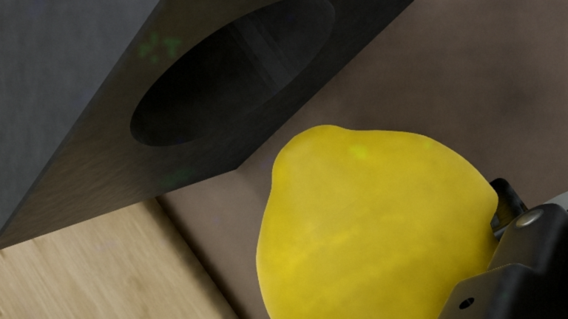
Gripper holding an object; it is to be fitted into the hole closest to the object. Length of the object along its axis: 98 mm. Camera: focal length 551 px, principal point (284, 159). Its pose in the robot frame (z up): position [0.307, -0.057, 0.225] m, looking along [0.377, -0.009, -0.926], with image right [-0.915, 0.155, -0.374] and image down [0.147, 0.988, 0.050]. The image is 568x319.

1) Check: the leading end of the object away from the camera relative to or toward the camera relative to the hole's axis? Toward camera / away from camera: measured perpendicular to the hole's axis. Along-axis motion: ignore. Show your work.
Leading end at (295, 135), hole at (237, 79)
Gap along the axis ≈ 26.4 mm
Pushed straight in, it lands at (236, 52)
Its miss has a component of 23.0 px toward the camera
Scale that way ≈ 1.36 px/mm
Offset = 23.0 / 1.36 = 16.9 mm
Answer: toward
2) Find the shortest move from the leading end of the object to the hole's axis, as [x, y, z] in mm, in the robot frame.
[8.0, 4.1, -14.9]
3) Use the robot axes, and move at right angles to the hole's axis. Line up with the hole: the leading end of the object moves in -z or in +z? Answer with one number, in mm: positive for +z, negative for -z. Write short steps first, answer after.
Move right ≈ -3.9 mm, along [-0.84, -0.44, -0.31]
Move away from the camera ≈ 16.9 mm, along [0.27, 0.14, -0.95]
z: -3.9 × -0.31 + 16.9 × -0.95 = -14.8 mm
Answer: -14.8
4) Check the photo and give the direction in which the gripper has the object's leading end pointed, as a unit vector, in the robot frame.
[0.38, -0.90, 0.22]
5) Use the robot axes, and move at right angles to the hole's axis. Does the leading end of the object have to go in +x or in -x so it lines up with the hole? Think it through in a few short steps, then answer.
Move right ≈ -3.9 mm, along [-0.84, -0.44, -0.31]
Move away from the camera ≈ 16.9 mm, along [0.27, 0.14, -0.95]
x: -3.9 × -0.84 + 16.9 × 0.27 = 7.8 mm
Answer: +x
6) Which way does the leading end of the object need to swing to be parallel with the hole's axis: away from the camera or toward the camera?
away
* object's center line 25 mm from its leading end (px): (353, 218)
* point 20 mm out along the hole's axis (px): (277, 136)
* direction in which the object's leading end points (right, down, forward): [-0.57, -0.82, -0.06]
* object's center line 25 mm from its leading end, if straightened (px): (354, 220)
